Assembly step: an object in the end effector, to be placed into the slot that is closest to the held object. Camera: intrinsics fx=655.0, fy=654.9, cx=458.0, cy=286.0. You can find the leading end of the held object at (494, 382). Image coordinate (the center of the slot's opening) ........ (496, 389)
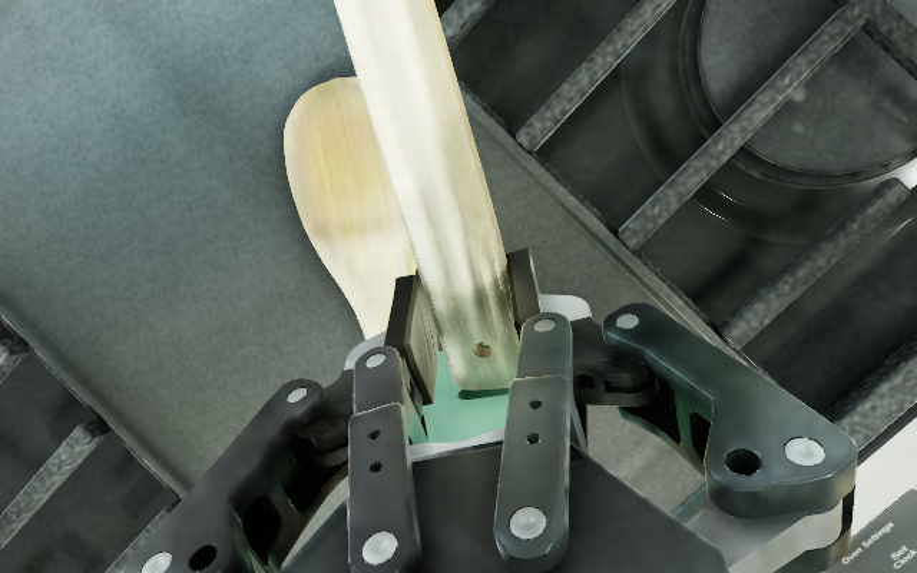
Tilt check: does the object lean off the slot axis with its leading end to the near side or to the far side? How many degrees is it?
14° to the far side
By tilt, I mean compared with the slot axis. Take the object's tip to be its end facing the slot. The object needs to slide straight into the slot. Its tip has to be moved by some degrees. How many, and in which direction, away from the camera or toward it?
14 degrees, toward the camera.
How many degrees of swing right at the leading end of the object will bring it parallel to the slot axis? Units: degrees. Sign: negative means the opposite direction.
1
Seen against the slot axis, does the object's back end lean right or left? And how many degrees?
1° right
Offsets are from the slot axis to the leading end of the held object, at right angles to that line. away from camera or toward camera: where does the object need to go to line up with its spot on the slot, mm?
toward camera, 1.5 mm
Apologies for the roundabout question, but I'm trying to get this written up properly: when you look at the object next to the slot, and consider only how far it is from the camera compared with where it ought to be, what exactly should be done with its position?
Move it closer to the camera
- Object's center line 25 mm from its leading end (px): (477, 329)
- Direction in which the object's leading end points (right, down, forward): [0.24, 0.76, 0.61]
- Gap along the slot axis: 1.8 mm
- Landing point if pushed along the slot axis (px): (495, 387)
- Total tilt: 14°
